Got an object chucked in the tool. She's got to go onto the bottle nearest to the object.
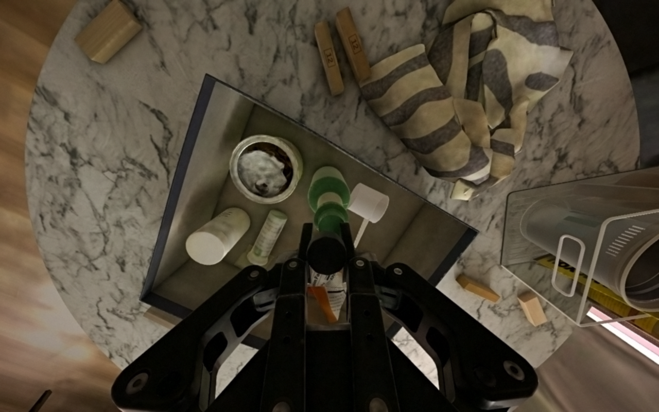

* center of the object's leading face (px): [326, 248]
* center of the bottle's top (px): [332, 228]
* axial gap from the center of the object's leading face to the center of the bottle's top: 23 mm
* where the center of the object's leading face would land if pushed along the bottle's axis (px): [326, 231]
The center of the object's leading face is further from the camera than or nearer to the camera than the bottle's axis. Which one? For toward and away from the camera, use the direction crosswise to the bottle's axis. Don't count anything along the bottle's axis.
further
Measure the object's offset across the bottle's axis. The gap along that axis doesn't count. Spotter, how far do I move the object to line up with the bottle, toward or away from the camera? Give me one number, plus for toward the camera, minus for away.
+3 mm
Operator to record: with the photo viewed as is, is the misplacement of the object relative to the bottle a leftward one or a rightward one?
Leftward
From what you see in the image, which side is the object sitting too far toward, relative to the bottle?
The left
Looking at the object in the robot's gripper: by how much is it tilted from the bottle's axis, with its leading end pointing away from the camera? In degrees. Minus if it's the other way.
10.5
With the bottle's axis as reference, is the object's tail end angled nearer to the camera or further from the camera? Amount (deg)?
nearer, 10.5°
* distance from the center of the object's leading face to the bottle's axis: 5 mm
